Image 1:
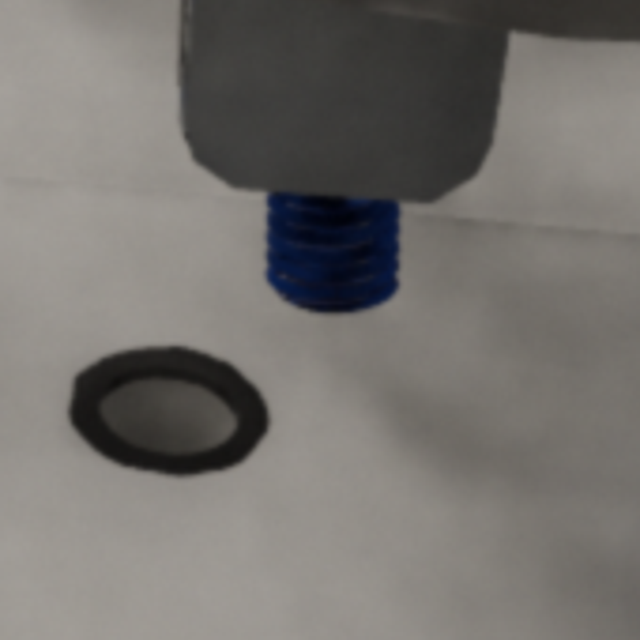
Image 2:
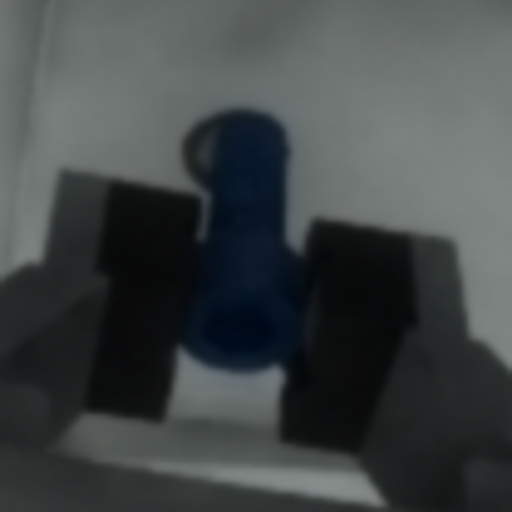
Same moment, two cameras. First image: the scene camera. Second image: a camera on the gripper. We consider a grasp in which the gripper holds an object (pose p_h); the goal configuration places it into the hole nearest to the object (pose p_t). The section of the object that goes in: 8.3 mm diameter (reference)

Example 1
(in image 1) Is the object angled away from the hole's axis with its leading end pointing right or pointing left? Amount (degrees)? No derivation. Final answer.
Right, 8°

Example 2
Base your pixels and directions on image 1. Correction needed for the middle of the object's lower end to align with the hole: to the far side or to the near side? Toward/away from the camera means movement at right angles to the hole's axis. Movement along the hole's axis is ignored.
Near side

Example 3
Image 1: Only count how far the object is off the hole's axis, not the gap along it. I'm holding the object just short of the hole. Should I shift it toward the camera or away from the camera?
I should shift it toward the camera.

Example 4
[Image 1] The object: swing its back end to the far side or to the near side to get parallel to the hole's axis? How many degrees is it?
Near side, 7°
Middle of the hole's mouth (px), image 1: (169, 410)
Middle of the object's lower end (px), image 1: (332, 282)
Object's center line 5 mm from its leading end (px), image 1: (332, 211)
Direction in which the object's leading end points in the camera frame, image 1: [0.01, 0.87, 0.50]
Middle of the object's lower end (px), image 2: (251, 140)
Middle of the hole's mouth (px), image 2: (236, 153)
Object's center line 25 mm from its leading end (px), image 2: (242, 306)
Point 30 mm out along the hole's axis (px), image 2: (268, 323)
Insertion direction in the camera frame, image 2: [-0.10, -0.62, 0.78]
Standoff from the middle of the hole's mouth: 1.01 cm
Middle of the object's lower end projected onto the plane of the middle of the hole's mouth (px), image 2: (241, 89)
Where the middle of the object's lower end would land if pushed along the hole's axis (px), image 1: (311, 410)

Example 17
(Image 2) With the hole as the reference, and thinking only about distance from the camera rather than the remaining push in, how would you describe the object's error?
Closer to the camera than the target
